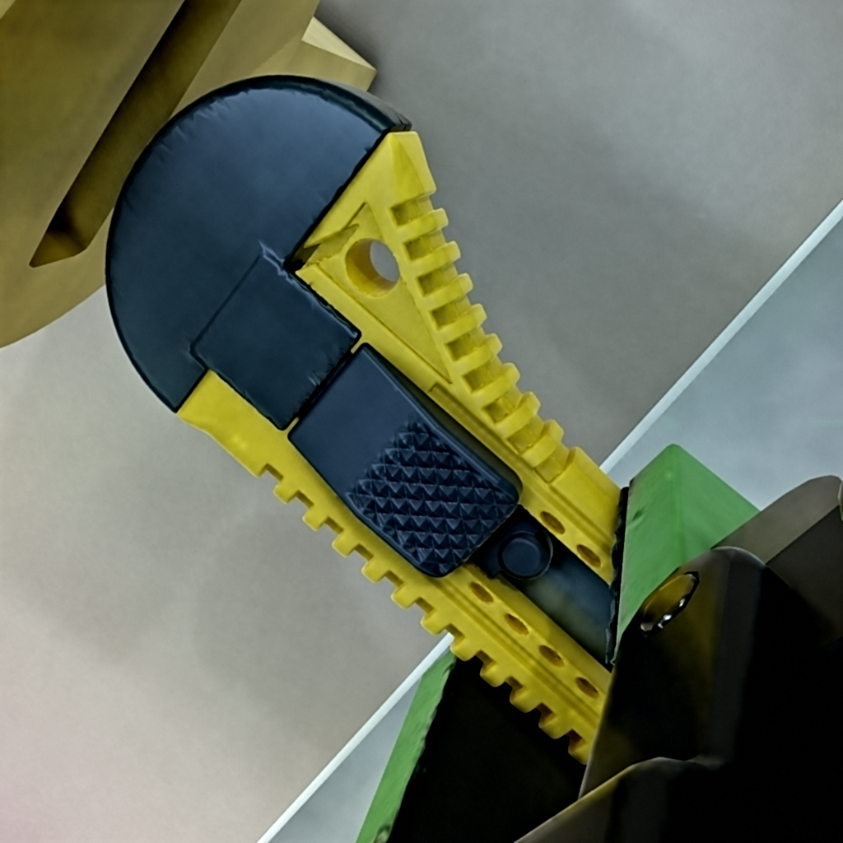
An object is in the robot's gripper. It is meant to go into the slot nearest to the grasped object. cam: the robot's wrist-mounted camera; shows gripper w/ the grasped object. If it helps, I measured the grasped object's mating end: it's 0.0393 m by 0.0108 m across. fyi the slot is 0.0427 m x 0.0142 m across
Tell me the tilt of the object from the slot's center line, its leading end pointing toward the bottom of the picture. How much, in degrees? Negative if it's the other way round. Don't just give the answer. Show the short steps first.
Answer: Leading end at (154,155)
50 mm back along its center line: (512,471)
If it were straight, that would be at (519,461)
The difference has a component of 11.3 px toward the bottom of the picture
At about 9.49 px/mm, that's 11.3 / 9.49 = 1.2 mm
Its back end leans asin(1.2 / 50) = 1° that way, so its leading end points toward the top of the picture
So: -1

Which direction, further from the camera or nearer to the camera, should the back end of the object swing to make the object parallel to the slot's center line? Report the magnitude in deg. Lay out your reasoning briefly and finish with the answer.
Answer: Leading end at (154,155)
50 mm back along its center line: (512,471)
If it were straight, that would be at (519,461)
The difference has a component of 1.3 px nearer to the camera
At about 1.19 px/mm, that's 1.3 / 1.19 = 1.1 mm
Its back end leans asin(1.1 / 50) = 1° that way, so its leading end points further from the camera
So: Further, 1°

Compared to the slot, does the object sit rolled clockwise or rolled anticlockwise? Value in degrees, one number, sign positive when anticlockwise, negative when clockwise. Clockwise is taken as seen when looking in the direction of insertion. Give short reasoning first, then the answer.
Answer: Across its leading end, its midline runs from (115,214) to (196,92)
Matched to the slot, that would run from (116,214) to (195,92)
So it's rolled about 1° clockwise
So: -1

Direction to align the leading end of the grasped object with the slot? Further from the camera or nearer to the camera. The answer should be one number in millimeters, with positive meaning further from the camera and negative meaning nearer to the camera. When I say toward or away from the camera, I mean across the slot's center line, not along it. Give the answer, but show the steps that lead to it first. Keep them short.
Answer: Leading end at (154,155), slot at (142,118)
Gap along the axis ≈ 6.7 mm
Pushed straight in, it lands at (105,113)
Its miss has a component of 31.7 px nearer to the camera
Scale that way ≈ 3.61 px/mm
Offset = 31.7 / 3.61 = 8.8 mm
So: +8.8

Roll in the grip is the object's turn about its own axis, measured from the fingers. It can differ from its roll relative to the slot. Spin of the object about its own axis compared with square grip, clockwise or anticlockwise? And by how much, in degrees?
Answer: Anticlockwise, 1°

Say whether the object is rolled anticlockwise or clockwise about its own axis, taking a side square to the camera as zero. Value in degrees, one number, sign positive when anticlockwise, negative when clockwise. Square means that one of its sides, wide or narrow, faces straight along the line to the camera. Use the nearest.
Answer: +20

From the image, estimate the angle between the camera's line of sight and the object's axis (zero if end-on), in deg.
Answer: 70°

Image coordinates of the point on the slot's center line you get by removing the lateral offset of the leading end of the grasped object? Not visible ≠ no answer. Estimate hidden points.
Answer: (188,156)
